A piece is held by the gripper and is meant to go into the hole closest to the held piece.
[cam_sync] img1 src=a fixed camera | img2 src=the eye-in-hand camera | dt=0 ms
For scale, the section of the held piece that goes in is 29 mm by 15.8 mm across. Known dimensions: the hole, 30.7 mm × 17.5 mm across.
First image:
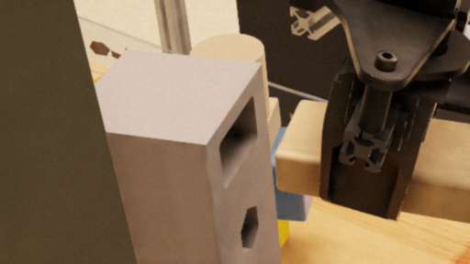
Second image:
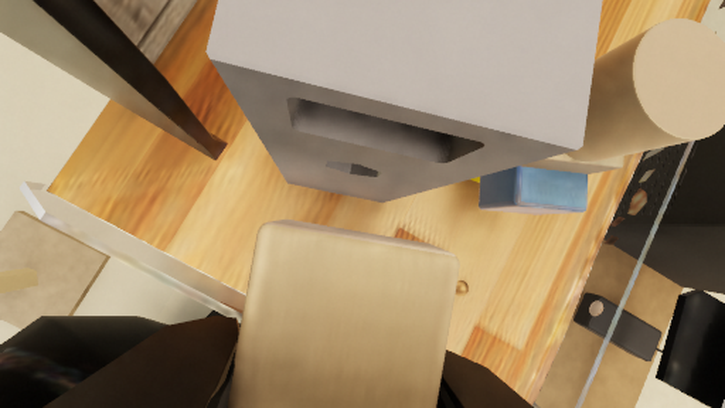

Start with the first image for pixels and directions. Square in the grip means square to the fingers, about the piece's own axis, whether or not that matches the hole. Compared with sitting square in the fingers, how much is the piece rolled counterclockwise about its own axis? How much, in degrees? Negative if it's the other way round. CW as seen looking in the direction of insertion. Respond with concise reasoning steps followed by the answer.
Across its leading end, its midline runs from [286, 124] to [289, 162]
Square in the fingers, that would run from [287, 122] to [288, 163]
So it's rolled about 6° counterclockwise
=> 6

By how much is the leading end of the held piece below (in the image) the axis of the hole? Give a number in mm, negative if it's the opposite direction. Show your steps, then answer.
Leading end at [287, 143], hole at [239, 141]
Gap along the axis ≈ 16.8 mm
Pushed straight in, it lands at [238, 137]
Its miss has a component of 4.0 px toward the top of the picture
Scale that way ≈ 3.12 px/mm
Offset = 4.0 / 3.12 = 1.3 mm
=> -1.3

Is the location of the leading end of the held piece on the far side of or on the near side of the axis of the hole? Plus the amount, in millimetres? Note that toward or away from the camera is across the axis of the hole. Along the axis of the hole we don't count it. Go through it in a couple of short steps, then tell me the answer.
The first image: leading end at [287, 143], hole at [239, 141]
The second image: leading end at [360, 233], hole at [379, 136]
Let g be the gap along the axis, d the offset away from the first image's camera, and s the offset downward in the first image
s ≈ -1.3 mm
In the first image it looks 15.2 mm out along the axis: 0.94 g + 0.35 d = 15.2
In the second image it looks -0.2 mm across the axis (right is positive): 0.71 d - 0.7 s = -0.2
Solving: g = 16.8 mm, d = -1.6 mm
=> Near side, 1.6 mm

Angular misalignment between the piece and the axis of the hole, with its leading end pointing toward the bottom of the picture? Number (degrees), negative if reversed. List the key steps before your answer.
Leading end at [287, 143]
50 mm back along its center line: [447, 169]
If it were straight, that would be at [447, 163]
The difference has a component of 6.0 px toward the bottom of the picture
At about 3.35 px/mm, that's 6.0 / 3.35 = 1.8 mm
Its rear end leans asin(1.8 / 50) = 2° that way, so its leading end points toward the top of the picture
=> -2

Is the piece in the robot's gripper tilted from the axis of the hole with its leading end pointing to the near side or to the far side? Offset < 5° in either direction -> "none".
none

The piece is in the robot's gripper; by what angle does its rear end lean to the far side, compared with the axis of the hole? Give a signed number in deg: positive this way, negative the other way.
3

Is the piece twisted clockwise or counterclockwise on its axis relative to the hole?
Counterclockwise
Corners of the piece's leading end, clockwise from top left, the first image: [300, 96], [301, 134], [275, 192], [272, 153]
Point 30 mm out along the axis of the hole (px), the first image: [329, 153]
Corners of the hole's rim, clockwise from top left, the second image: [285, 94], [489, 144], [444, 164], [292, 129]
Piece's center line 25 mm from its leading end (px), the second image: [333, 389]
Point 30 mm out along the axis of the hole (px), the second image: [346, 313]
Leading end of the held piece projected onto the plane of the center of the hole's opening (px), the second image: [379, 132]
